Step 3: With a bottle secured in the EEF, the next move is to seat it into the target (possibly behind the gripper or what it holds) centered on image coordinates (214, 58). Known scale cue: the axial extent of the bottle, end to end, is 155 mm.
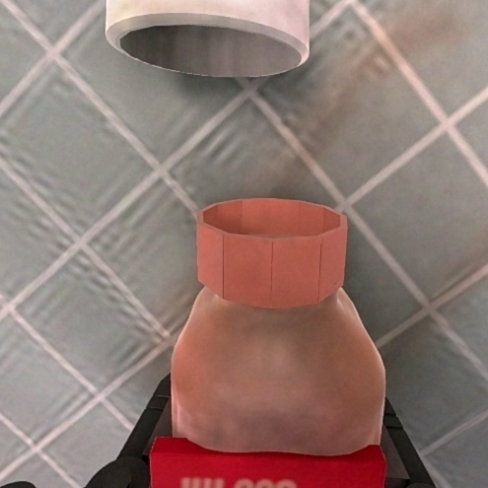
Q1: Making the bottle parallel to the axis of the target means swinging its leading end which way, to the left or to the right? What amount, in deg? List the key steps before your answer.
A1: Leading end at (271, 213)
50 mm back along its center line: (265, 392)
If it were straight, that would be at (263, 390)
The difference has a component of 0.9 px to the right
At about 3.67 px/mm, that's 0.9 / 3.67 = 0.2 mm
Its rear end leans asin(0.2 / 50) = 0° that way
Answer: 0°
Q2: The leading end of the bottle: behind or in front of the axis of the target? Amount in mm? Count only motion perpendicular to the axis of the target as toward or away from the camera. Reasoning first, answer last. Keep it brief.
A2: Leading end at (271, 213), target at (214, 58)
Gap along the axis ≈ 35.3 mm
Pushed straight in, it lands at (277, 59)
Its miss has a component of 1.9 px toward the viewer
Scale that way ≈ 1.25 px/mm
Offset = 1.9 / 1.25 = 1.5 mm
Answer: in front, 1.5 mm
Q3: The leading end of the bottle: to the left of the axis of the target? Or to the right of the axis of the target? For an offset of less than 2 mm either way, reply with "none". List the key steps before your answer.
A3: Leading end at (271, 213), target at (214, 58)
Gap along the axis ≈ 35.3 mm
Pushed straight in, it lands at (277, 59)
Its miss has a component of 63.3 px to the right
Scale that way ≈ 4.48 px/mm
Offset = 63.3 / 4.48 = 14.1 mm
Answer: right
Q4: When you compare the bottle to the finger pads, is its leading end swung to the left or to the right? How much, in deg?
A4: left, 1°
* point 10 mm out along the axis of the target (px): (213, 104)
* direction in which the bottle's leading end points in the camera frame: [0.03, -0.99, -0.15]
